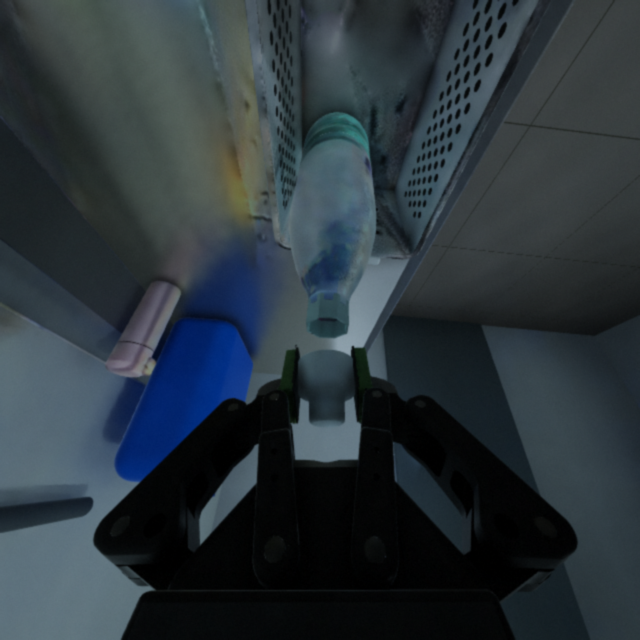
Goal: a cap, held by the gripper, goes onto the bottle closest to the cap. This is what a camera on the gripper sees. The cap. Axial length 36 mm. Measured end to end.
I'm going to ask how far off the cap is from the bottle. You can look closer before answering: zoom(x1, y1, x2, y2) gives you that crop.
zoom(230, 250, 400, 420)
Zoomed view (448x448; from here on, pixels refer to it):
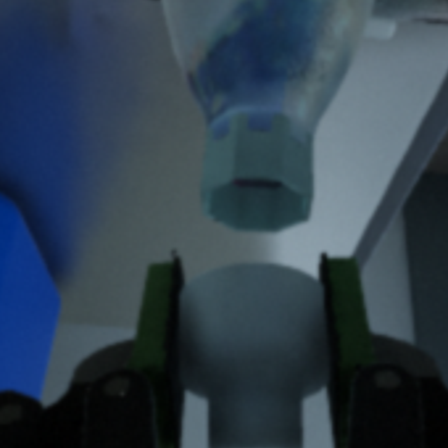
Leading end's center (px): (253, 295)
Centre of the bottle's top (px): (256, 206)
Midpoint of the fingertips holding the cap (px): (253, 289)
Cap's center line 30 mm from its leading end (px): (255, 428)
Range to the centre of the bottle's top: 15.9 cm
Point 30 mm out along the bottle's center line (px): (250, 321)
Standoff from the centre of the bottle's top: 22 mm
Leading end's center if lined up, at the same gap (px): (251, 290)

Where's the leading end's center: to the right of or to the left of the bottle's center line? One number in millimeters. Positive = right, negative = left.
0

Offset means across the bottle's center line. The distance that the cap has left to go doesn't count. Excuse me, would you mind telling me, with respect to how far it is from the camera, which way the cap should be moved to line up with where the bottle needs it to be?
Nearer the camera
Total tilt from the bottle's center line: 4.8 deg
